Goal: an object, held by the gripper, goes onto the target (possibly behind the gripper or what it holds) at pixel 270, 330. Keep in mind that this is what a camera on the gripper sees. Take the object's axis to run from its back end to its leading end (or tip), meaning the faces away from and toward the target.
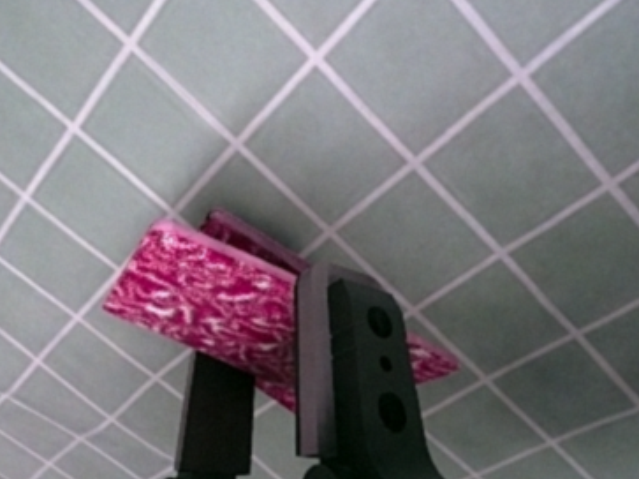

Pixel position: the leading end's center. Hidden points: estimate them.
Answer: [271, 328]

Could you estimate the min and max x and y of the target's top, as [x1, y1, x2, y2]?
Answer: [149, 239, 404, 414]

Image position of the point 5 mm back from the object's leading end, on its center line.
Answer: [267, 344]

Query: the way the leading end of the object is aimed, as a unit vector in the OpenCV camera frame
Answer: [0.19, -0.73, 0.65]

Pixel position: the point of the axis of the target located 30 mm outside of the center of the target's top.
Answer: [257, 393]

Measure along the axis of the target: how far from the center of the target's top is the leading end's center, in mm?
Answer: 30.6 mm

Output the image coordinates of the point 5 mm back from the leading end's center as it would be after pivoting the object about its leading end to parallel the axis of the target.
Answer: [268, 340]

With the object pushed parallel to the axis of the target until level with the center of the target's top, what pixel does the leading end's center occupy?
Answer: [282, 271]

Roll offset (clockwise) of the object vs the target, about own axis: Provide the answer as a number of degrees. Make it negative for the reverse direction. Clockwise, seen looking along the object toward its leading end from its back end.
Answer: -0.8

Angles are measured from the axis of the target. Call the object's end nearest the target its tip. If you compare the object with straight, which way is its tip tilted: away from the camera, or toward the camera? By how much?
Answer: Toward the camera, 23.5 degrees

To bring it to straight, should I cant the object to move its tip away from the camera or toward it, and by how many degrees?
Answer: Tip away from the camera, 23.5°

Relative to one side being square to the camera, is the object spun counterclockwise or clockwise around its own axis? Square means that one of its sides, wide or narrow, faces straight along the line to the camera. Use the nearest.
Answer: clockwise

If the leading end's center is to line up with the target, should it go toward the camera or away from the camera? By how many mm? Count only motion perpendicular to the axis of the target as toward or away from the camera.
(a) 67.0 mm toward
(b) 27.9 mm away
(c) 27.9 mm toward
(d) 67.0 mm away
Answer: b

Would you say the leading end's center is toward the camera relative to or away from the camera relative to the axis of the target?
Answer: toward
